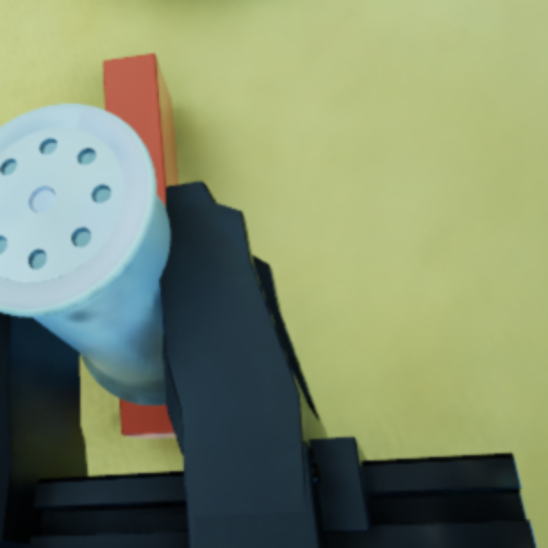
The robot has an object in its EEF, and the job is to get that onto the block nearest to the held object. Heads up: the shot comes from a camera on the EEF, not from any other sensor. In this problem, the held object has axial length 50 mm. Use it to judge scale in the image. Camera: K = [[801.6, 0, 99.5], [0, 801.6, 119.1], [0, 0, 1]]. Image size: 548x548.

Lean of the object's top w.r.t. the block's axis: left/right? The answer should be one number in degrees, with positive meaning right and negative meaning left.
-7

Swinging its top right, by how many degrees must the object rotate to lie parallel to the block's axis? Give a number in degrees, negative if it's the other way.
7

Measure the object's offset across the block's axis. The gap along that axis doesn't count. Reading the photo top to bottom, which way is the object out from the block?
Toward the bottom

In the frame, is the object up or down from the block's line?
It's down from the line in the frame.

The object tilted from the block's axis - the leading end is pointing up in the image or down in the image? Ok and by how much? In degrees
down, 9°

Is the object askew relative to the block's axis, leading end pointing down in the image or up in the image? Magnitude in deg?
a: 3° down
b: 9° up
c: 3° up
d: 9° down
d

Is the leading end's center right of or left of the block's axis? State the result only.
right

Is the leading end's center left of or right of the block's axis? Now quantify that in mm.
right, 8 mm
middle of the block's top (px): [139, 226]
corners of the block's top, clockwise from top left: [101, 59], [155, 51], [186, 433], [119, 436]
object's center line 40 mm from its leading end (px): [71, 229]
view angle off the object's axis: 24°
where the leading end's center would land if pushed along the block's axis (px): [180, 342]
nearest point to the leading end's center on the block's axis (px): [110, 184]
